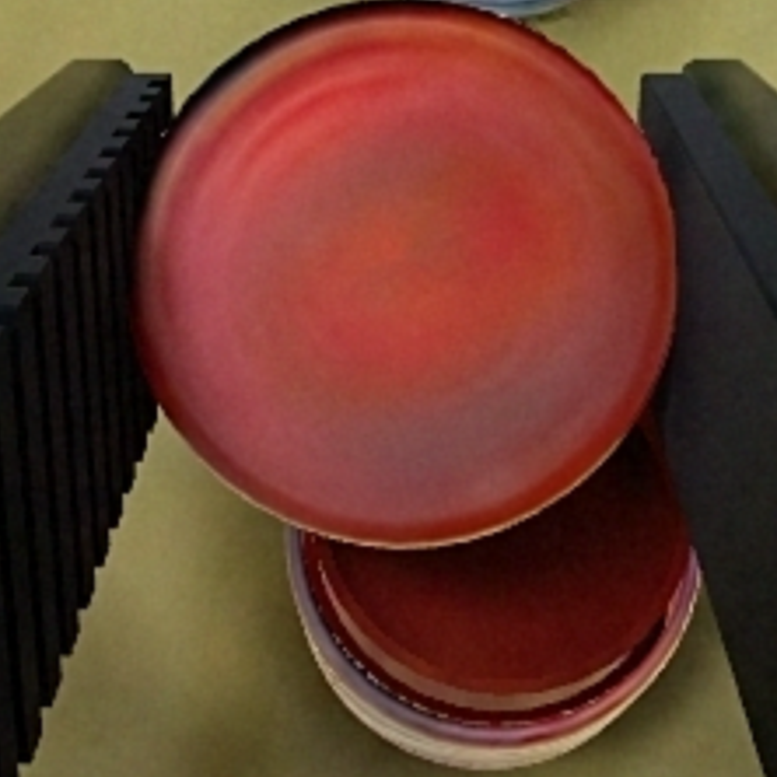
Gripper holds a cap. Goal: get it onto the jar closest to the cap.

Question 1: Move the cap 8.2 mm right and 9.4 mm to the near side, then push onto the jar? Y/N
No. Swing the cap's tail end 13° to the far side, pivoting on its leading end. Then make that move, and slide it straight on.
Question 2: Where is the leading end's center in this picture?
x=404, y=290
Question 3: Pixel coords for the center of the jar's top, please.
x=501, y=496
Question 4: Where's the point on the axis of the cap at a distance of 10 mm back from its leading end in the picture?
x=401, y=265
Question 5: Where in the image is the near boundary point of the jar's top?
x=484, y=695
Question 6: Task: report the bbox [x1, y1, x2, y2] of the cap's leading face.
[151, 46, 658, 548]
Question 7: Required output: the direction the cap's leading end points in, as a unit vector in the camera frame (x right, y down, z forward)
[0.02, 0.18, 0.98]
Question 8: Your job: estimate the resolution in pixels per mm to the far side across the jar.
13.5
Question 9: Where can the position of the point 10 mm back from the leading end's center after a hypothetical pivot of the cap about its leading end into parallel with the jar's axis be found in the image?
x=404, y=230
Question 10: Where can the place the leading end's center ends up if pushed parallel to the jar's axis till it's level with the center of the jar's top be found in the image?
x=404, y=362
